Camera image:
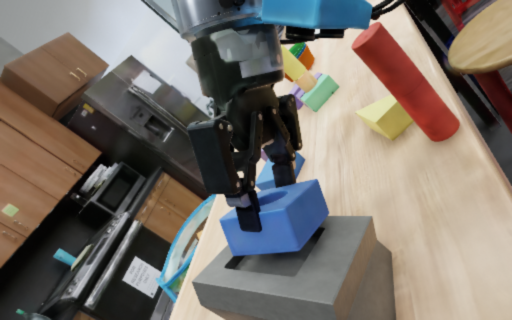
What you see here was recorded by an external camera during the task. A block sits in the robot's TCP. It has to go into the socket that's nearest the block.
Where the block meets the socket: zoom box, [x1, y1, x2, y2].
[180, 130, 370, 320]
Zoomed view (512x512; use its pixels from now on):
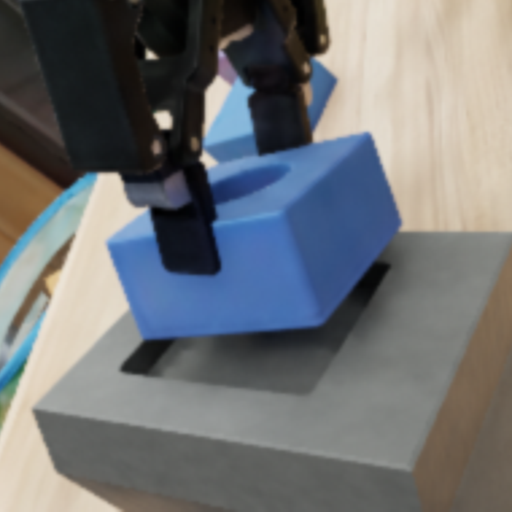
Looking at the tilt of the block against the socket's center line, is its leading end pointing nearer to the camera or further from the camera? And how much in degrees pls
nearer, 9°
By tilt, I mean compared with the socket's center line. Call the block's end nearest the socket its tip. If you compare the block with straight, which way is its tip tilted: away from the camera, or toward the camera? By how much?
Toward the camera, 9 degrees
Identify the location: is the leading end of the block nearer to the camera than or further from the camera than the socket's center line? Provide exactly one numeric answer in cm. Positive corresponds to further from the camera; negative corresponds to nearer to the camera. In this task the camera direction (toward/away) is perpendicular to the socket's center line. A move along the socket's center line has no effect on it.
0.23
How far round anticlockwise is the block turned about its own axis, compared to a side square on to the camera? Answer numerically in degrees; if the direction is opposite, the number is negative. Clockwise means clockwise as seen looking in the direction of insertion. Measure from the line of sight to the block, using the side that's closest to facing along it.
-36
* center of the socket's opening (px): (257, 316)
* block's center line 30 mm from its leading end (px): (246, 205)
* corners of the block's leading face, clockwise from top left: (137, 342), (241, 246), (406, 222), (323, 328)
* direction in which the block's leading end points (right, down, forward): [0.35, 0.93, 0.12]
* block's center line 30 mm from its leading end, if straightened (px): (254, 207)
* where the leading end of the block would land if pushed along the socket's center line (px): (282, 305)
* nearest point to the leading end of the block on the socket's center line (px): (250, 291)
